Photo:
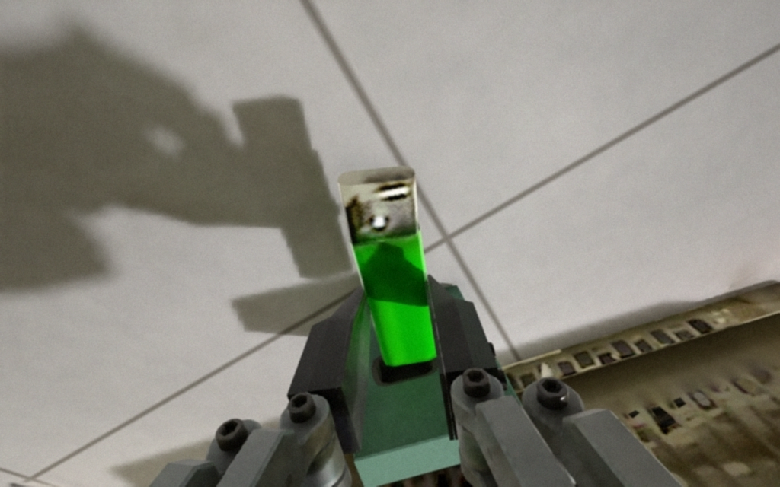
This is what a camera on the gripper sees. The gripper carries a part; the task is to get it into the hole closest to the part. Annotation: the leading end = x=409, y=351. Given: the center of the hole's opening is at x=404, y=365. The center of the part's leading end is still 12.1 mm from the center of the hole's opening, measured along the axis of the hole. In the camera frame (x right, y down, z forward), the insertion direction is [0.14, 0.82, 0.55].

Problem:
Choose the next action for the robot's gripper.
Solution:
Roll the part 7° counterclockwise, as seen from its back end. Shift the part 3.3 mm left and 3.2 mm away from the camera. Then push it straight in.

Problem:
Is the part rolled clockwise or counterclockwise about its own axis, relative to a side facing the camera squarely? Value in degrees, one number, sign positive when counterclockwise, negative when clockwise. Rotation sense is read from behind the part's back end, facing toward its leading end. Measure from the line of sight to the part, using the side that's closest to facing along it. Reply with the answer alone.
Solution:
-3

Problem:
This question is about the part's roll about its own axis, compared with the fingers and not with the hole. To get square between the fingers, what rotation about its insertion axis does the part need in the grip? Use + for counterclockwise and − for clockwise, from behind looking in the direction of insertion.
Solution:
-3°

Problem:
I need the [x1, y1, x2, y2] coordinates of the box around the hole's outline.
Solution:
[376, 348, 432, 382]

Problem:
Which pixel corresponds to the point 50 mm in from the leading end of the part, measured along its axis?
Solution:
x=391, y=256

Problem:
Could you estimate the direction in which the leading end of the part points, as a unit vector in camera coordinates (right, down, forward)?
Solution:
[0.16, 0.82, 0.54]

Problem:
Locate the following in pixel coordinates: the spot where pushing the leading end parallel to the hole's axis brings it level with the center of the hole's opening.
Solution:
x=412, y=369

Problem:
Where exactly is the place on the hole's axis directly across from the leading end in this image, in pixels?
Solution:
x=401, y=347
